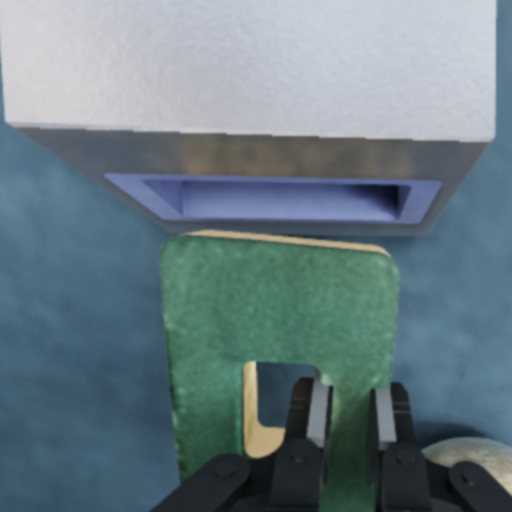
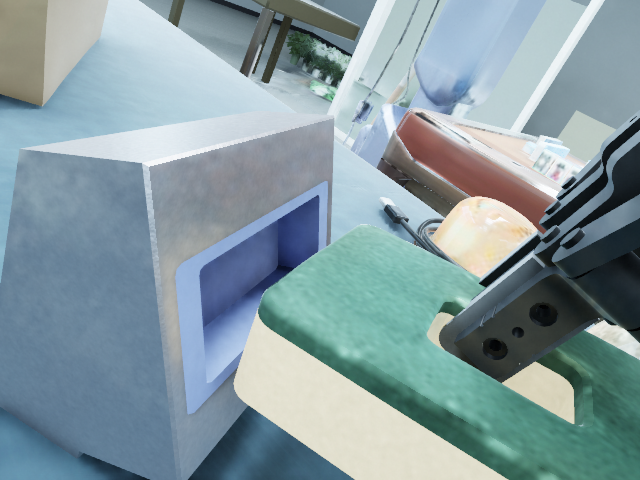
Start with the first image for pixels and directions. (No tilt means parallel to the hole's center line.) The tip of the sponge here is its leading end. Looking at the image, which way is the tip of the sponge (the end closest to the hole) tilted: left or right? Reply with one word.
right
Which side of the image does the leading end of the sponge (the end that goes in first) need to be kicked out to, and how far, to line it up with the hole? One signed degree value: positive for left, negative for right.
2.4°
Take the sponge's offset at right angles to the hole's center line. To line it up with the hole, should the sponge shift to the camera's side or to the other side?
the camera's side
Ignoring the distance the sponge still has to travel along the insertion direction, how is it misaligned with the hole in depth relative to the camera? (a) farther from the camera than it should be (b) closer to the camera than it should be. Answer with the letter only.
a
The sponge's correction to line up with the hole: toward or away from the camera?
Toward
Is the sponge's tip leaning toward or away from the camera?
It's leaning toward the camera.
